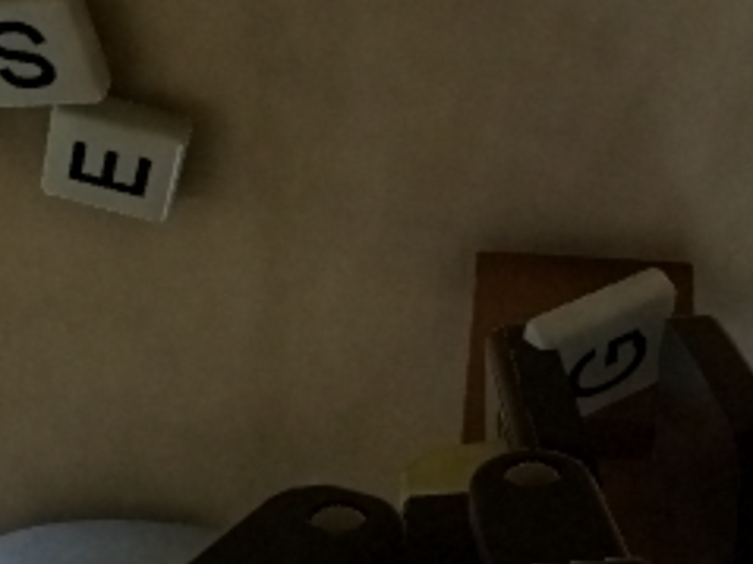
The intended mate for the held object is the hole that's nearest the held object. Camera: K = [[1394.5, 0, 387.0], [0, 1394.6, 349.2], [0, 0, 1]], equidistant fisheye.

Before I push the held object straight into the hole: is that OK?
Not yet. Roll the held object 32° clockwise, as seen from its tail end. Then guide it straight in.
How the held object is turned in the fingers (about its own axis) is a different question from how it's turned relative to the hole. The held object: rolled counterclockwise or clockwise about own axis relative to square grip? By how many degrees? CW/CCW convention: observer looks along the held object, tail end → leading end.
counterclockwise, 23°
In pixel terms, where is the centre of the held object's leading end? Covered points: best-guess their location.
(591, 398)
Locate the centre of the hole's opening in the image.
(582, 437)
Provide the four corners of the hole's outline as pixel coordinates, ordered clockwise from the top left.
(506, 413), (659, 422), (659, 461), (504, 452)
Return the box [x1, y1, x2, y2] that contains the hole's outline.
[504, 413, 659, 461]
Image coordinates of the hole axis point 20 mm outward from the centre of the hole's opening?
(595, 348)
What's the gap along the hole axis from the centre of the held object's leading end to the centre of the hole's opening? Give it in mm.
9.3 mm
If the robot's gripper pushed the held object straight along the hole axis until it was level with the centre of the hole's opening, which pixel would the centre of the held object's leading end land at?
(586, 437)
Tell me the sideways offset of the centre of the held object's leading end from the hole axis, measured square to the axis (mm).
0.5 mm
